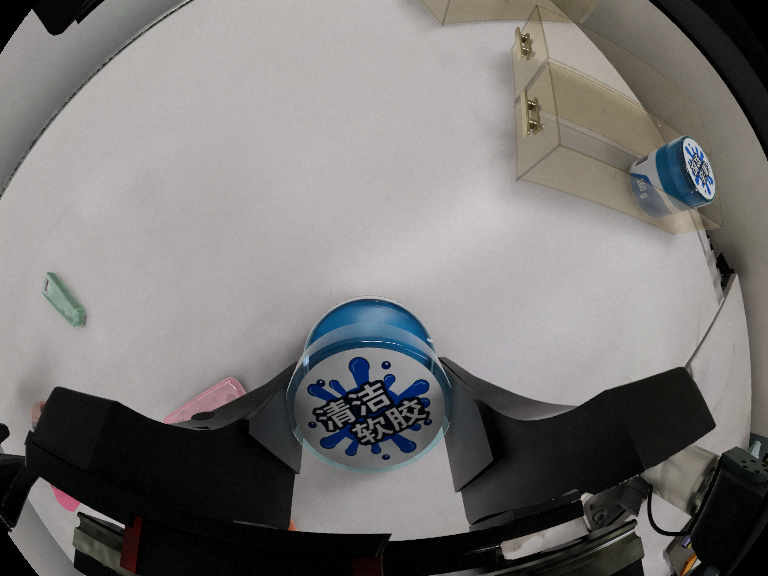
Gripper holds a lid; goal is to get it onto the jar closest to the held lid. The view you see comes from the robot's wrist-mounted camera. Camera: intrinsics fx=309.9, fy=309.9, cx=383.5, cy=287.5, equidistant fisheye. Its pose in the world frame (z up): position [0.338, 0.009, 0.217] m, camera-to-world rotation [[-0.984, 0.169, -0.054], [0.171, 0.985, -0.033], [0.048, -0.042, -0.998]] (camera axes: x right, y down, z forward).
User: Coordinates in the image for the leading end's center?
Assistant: [369, 395]

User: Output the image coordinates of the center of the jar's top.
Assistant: [369, 366]

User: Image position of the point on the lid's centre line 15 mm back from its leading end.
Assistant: [369, 415]

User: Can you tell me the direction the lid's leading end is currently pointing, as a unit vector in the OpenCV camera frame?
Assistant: [-0.05, -0.21, 0.98]

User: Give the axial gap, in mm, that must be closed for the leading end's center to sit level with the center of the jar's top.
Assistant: Unclear when looking along the axis: roughly 11 to 27 mm. A side view would help.

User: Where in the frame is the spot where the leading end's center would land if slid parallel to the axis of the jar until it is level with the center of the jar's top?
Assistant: [369, 386]

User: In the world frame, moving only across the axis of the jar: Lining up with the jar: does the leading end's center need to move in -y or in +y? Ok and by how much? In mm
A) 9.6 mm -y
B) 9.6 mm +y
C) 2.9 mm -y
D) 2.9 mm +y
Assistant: A

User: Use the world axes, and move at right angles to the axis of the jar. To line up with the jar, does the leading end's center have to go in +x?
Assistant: No

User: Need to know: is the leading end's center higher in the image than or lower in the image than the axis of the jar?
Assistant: Lower

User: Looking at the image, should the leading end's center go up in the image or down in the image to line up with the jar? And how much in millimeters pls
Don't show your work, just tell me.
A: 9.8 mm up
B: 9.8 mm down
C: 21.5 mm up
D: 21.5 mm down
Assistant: A

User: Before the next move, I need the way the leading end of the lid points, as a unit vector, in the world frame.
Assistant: [-0.04, -0.25, -0.97]

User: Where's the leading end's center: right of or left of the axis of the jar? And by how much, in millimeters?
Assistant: Left, 0.4 mm

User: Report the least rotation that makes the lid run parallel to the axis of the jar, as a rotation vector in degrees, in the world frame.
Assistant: [14, -2, 0]

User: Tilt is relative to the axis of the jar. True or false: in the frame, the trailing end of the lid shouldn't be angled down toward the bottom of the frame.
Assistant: True

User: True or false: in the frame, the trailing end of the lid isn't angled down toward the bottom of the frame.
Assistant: False

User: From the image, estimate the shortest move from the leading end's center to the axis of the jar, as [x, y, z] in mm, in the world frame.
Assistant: [-2.0, -9.6, 0.0]
